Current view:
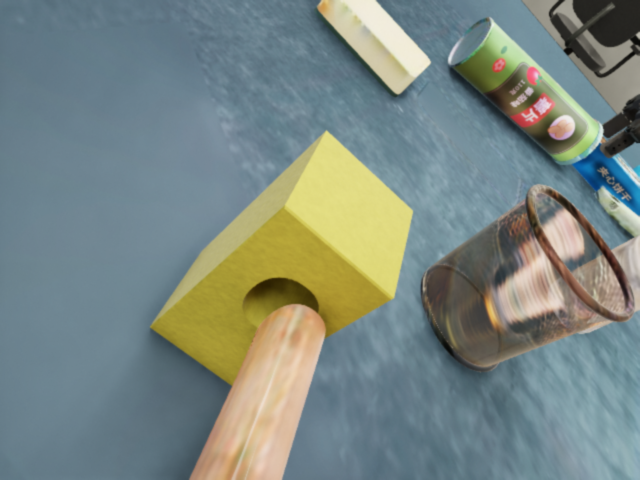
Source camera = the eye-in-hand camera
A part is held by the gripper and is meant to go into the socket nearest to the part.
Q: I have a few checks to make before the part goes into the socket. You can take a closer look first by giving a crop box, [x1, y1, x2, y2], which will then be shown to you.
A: [170, 180, 470, 480]
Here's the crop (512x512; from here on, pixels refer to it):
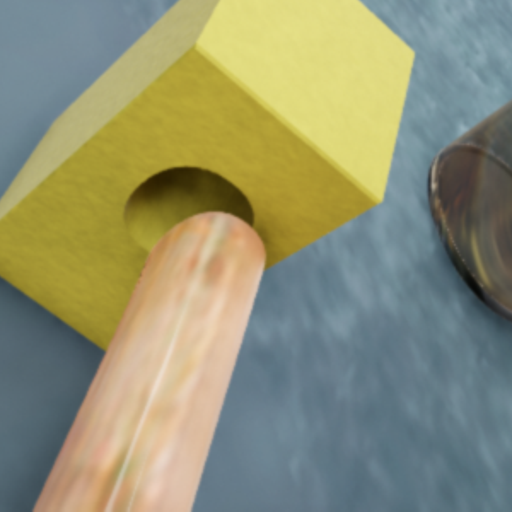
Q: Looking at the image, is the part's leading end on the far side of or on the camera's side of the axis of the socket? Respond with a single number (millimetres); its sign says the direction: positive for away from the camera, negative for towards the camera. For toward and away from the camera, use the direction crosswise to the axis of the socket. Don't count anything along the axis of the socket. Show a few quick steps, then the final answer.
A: Leading end at (206, 259), socket at (187, 218)
Gap along the axis ≈ 4.3 mm
Pushed straight in, it lands at (212, 244)
Its miss has a component of 14.0 px away from the camera
Scale that way ≈ 3.03 px/mm
Offset = 14.0 / 3.03 = 4.6 mm
Answer: +4.6
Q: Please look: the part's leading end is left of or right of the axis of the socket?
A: right
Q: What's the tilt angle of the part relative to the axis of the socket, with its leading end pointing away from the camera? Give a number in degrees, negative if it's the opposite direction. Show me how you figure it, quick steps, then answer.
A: If it were straight, the part would be seen about 52° from end-on
It's seen about 39° from end-on
Its rear end leans 52 - 39 = 13° towards the camera, so its leading end points away from the camera
Answer: +13
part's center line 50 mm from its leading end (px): (136, 446)
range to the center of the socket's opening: 19.0 cm
